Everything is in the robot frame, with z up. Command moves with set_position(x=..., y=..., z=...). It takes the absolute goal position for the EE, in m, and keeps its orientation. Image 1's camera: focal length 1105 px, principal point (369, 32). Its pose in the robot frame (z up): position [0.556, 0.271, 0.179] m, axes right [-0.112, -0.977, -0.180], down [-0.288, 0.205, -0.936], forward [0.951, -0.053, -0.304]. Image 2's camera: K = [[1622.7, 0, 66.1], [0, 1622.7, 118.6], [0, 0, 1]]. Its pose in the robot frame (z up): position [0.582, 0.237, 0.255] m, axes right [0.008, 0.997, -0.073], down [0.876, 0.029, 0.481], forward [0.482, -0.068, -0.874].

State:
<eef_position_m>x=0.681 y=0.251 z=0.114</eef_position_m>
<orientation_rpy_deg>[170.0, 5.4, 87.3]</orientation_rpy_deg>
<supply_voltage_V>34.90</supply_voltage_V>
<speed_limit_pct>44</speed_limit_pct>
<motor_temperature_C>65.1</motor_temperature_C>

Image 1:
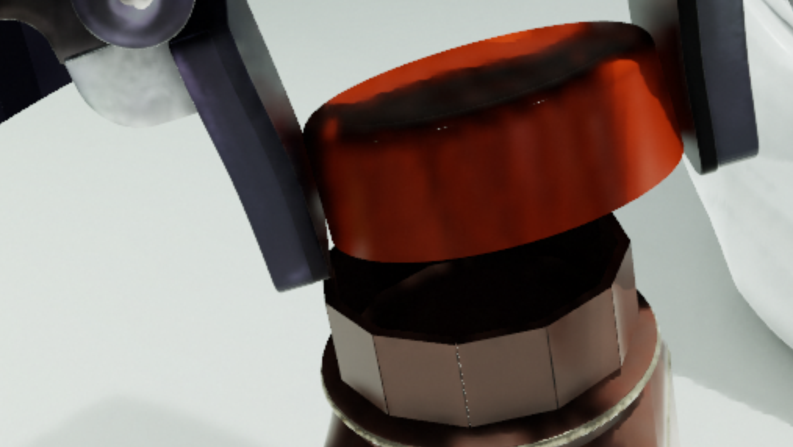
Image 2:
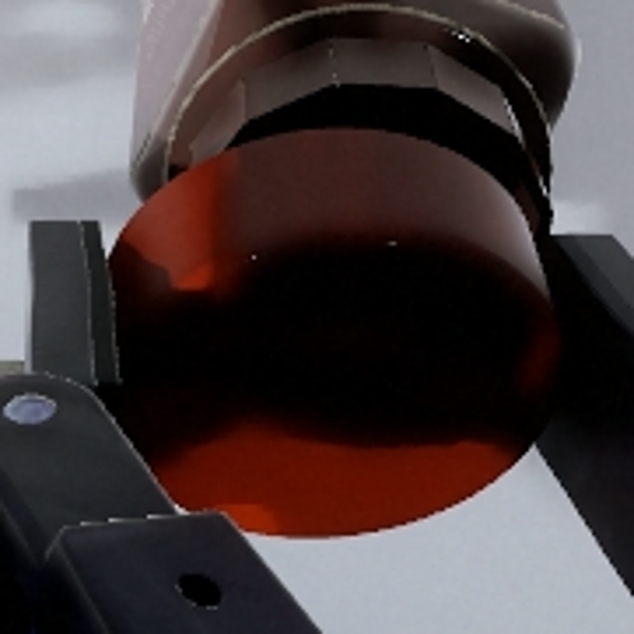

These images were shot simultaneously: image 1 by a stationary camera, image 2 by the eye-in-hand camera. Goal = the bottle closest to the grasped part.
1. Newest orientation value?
[170.0, 5.4, 87.3]
